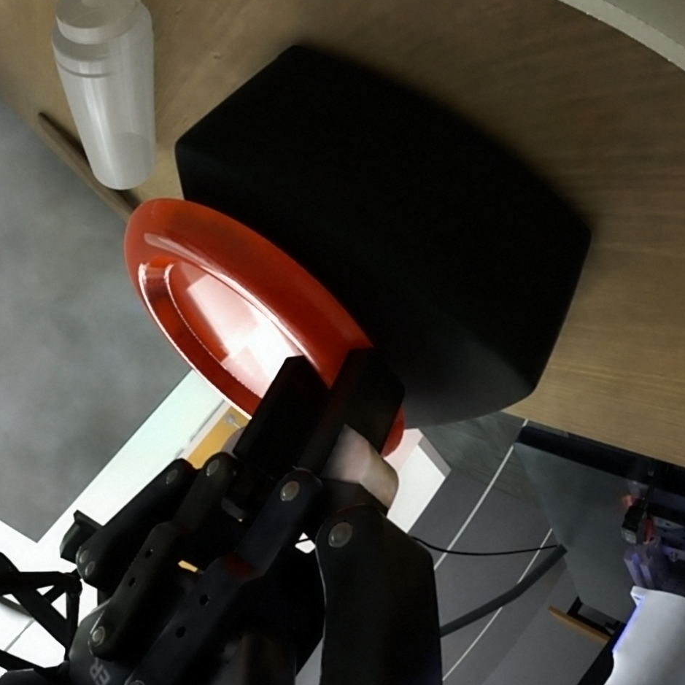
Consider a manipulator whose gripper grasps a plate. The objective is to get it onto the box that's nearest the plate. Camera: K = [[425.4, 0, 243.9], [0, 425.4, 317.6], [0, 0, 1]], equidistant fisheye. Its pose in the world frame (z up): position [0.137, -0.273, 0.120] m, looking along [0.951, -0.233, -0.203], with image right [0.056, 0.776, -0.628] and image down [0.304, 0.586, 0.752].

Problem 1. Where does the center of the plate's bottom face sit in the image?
[251, 344]
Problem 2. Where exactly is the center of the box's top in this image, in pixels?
[315, 332]
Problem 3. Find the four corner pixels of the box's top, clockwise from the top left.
[152, 121], [559, 402], [389, 435], [215, 304]
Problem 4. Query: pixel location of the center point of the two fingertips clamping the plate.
[346, 372]
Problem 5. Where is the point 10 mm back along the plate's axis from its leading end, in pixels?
[236, 361]
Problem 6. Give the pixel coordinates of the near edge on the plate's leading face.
[304, 262]
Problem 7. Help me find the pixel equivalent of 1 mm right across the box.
2.3
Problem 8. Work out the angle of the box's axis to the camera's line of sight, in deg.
74 degrees
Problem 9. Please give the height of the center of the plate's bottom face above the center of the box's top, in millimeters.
22.4 mm
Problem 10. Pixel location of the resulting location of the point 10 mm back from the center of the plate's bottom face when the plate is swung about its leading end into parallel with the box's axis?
[237, 362]
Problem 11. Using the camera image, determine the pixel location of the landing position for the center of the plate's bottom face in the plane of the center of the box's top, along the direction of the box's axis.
[283, 305]
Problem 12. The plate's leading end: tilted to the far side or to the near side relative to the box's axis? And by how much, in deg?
Far side, 11 degrees
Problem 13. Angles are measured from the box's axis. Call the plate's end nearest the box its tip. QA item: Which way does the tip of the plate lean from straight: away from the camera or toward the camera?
The tip leans 11° away from the camera.
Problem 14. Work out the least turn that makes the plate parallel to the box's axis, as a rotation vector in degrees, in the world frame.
[-1, 11, 0]
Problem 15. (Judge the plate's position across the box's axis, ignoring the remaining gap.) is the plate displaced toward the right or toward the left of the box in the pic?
toward the left
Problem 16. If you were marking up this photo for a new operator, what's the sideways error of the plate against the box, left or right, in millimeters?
Left, 18.1 mm
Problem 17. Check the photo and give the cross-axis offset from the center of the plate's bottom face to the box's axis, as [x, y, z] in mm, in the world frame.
[4.1, 17.8, 0.0]
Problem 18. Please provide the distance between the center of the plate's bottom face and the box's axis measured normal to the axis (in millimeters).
18.2 mm
